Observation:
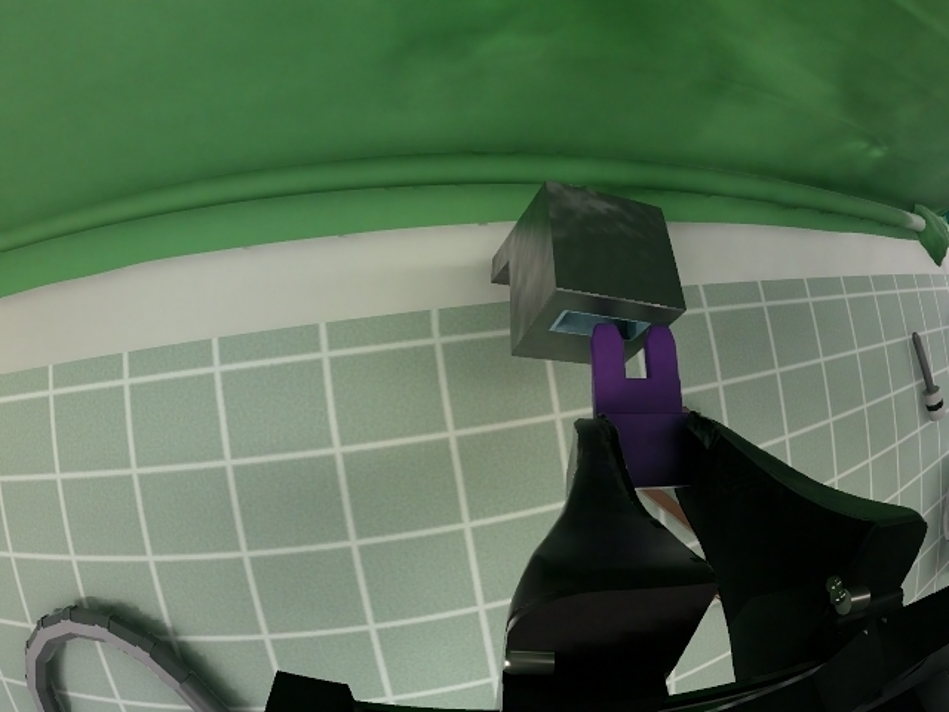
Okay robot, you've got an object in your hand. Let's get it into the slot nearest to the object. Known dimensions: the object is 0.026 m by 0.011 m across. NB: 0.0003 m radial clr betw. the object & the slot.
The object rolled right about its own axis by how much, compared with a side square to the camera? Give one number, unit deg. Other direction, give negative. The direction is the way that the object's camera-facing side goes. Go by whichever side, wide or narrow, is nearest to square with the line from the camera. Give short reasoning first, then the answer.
Across its leading end, its midline runs from (593, 324) to (668, 327)
Square to the camera, that would run from (592, 330) to (671, 322)
So it's rolled about 19° right
Answer: 19
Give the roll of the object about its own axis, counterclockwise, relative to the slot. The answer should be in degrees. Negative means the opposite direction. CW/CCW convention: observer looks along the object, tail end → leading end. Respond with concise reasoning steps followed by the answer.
Across its leading end, its midline runs from (593, 324) to (668, 327)
Matched to the slot, that would run from (596, 321) to (665, 330)
So it's rolled about 12° counterclockwise
Answer: 12
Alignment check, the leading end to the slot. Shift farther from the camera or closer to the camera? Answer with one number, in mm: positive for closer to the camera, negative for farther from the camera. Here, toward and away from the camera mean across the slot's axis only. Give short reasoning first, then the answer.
Leading end at (632, 326), slot at (600, 326)
Gap along the axis ≈ 2.2 mm
Pushed straight in, it lands at (631, 319)
Its miss has a component of 3.3 px closer to the camera
Scale that way ≈ 1.55 px/mm
Offset = 3.3 / 1.55 = 2.1 mm
Answer: -2.1
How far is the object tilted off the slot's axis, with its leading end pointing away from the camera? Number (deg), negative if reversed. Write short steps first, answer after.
If it were straight, the object would be seen about 63° from end-on
It's seen about 68° from end-on
Its tail end leans 68 - 63 = 5° farther from the camera, so its leading end points closer to the camera
Answer: -5
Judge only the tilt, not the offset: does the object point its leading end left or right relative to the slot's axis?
right
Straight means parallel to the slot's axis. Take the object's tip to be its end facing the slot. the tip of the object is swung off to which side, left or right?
right
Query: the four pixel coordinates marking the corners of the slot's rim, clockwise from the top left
(567, 311), (647, 323), (629, 340), (553, 330)
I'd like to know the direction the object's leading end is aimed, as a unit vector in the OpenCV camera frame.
[0.03, -0.94, 0.33]
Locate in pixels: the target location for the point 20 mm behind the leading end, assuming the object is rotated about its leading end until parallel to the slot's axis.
(640, 390)
